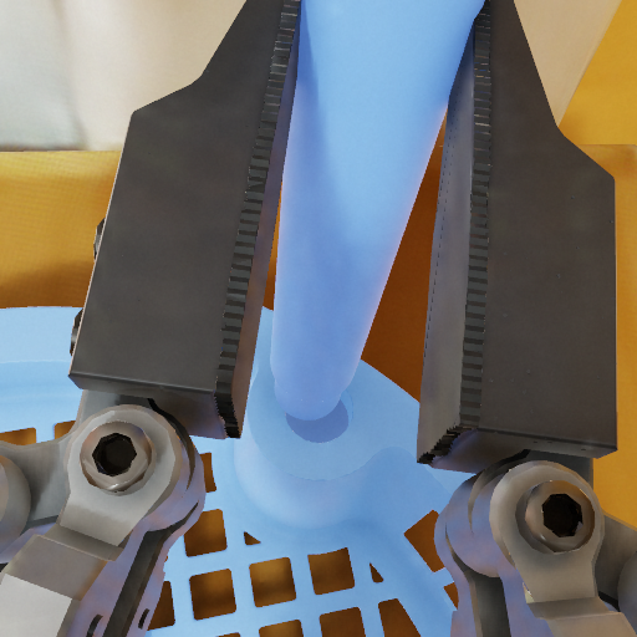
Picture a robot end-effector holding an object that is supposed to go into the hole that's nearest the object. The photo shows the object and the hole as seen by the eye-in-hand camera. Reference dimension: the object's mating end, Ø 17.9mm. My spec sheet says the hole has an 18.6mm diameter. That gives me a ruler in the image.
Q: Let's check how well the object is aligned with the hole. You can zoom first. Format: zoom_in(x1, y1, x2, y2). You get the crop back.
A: zoom_in(190, 280, 440, 530)
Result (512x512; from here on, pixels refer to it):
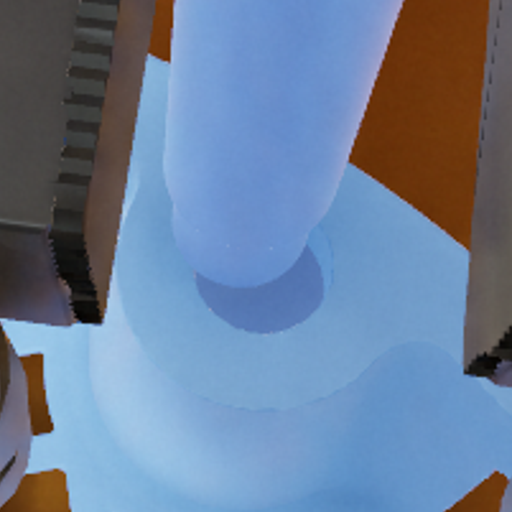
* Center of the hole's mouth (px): (263, 263)
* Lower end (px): (239, 224)
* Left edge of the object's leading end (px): (172, 211)
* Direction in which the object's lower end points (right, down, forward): [-0.08, 0.43, 0.90]
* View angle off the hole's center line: 16 deg
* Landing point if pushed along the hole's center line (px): (238, 232)
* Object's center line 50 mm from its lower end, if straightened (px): (262, 80)
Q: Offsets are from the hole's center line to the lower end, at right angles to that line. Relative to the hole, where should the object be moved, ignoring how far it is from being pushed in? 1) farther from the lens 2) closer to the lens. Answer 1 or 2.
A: 2
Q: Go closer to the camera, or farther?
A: Closer.
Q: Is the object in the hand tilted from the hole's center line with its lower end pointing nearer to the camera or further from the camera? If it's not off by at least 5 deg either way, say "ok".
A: ok
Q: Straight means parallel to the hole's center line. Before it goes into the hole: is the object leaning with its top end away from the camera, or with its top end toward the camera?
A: away
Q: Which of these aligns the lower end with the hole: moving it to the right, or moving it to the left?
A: Right
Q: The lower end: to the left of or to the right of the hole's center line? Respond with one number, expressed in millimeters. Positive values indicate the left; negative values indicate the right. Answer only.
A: +4
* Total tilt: 3 deg
